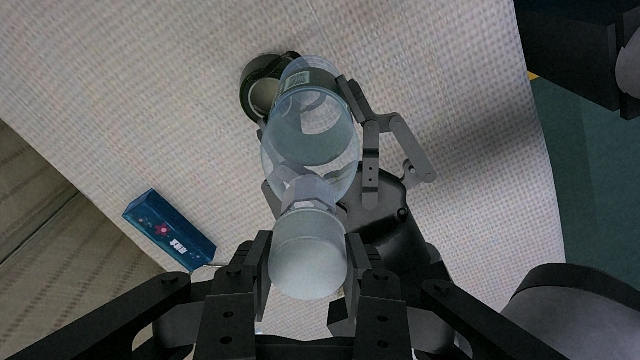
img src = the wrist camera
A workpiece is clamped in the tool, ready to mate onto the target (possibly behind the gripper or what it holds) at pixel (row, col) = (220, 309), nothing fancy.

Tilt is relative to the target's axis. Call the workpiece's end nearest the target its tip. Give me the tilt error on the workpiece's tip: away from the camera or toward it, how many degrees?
Away from the camera, 6°
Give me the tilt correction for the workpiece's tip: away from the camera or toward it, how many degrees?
Toward the camera, 6°
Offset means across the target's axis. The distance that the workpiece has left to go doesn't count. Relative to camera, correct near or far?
Near
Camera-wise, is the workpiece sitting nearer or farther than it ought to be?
farther
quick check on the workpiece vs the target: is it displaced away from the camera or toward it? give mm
away from the camera, 4 mm
